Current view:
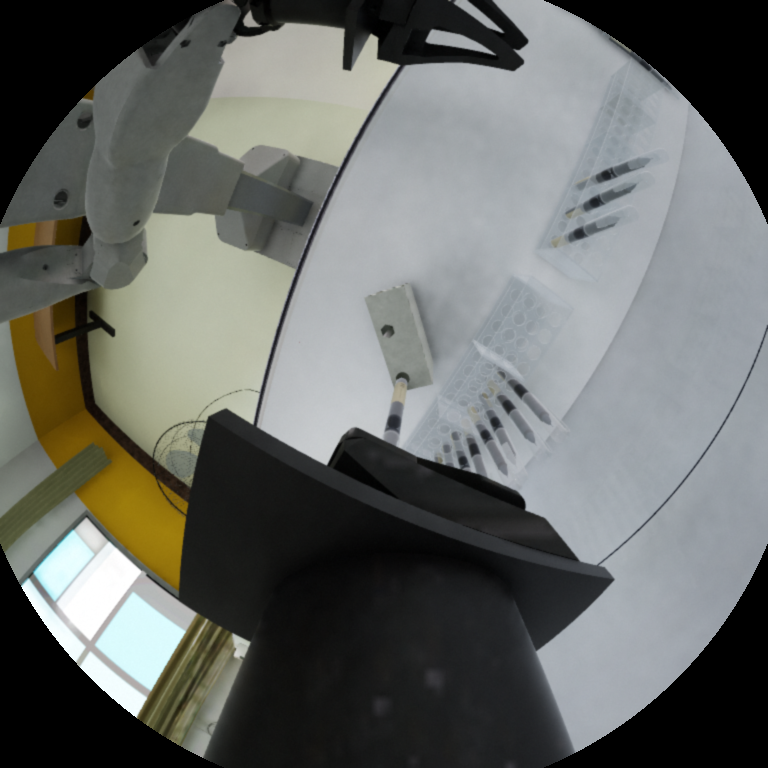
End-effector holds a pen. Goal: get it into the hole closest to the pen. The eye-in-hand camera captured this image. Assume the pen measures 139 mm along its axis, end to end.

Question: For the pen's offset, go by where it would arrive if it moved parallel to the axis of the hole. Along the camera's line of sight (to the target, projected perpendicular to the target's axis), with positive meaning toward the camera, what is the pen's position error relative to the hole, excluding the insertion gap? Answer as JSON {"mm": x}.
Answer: {"mm": -2.3}
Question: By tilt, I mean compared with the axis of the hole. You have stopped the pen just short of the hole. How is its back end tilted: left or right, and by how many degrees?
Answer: Right, 2°
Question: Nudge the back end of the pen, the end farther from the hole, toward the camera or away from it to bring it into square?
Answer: Toward the camera
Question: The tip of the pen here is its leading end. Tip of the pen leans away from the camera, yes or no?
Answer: No
